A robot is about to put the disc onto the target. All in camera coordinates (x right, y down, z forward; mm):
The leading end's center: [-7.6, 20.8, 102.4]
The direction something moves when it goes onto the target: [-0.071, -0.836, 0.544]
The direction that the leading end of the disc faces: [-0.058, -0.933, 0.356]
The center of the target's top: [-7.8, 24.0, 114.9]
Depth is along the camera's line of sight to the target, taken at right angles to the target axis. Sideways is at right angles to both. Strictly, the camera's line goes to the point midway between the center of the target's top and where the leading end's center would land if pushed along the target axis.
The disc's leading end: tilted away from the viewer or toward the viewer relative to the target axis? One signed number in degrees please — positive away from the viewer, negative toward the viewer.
-12

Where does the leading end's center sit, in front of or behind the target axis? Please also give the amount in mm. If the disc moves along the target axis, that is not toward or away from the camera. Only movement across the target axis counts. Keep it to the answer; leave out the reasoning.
12.2 mm in front

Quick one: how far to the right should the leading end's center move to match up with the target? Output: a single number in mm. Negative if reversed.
0.7
